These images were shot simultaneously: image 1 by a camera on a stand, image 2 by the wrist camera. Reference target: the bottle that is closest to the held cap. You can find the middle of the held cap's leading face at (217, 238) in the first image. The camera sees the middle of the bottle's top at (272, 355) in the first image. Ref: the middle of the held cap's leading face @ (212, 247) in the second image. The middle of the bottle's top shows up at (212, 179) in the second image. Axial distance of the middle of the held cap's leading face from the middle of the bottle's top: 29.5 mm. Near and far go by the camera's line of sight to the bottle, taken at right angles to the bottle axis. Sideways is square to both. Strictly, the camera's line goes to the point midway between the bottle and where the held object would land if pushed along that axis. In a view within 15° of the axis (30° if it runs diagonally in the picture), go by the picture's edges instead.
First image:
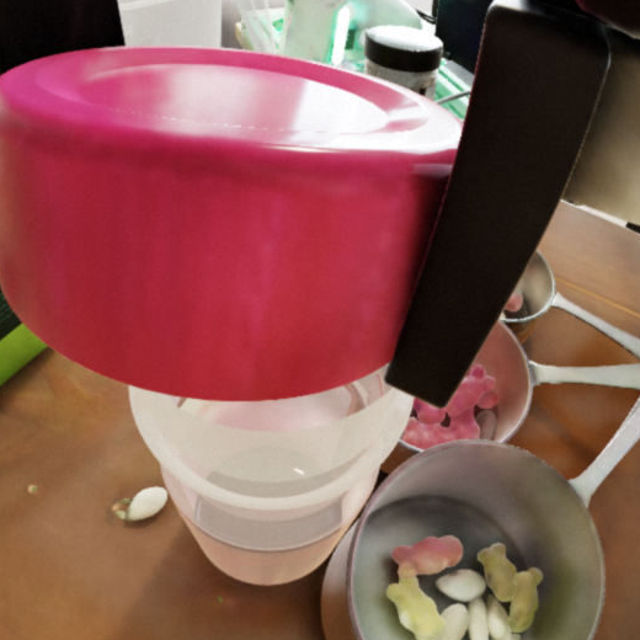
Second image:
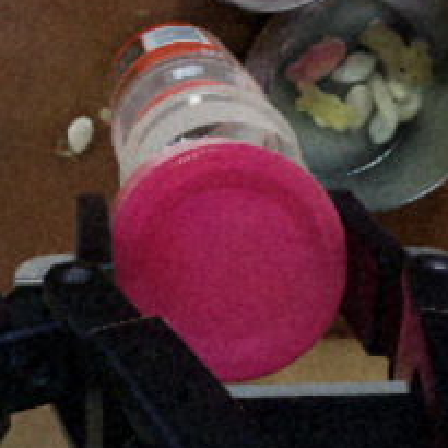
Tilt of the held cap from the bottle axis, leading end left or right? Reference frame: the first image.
Left
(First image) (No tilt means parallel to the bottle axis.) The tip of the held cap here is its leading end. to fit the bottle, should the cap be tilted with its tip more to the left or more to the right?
right
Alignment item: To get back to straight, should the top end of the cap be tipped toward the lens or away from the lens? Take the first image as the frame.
The top end should be tipped 13° toward the lens.
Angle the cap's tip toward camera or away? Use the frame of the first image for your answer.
away
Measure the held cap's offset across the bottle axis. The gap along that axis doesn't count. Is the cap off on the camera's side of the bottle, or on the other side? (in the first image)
the camera's side
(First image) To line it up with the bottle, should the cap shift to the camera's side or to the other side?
the other side
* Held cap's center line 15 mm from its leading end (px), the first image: (229, 119)
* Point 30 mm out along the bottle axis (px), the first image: (271, 221)
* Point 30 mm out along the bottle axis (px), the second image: (233, 227)
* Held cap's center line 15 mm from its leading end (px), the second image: (224, 261)
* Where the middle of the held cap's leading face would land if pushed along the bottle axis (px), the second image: (195, 198)
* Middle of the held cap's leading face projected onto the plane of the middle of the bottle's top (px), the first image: (232, 367)
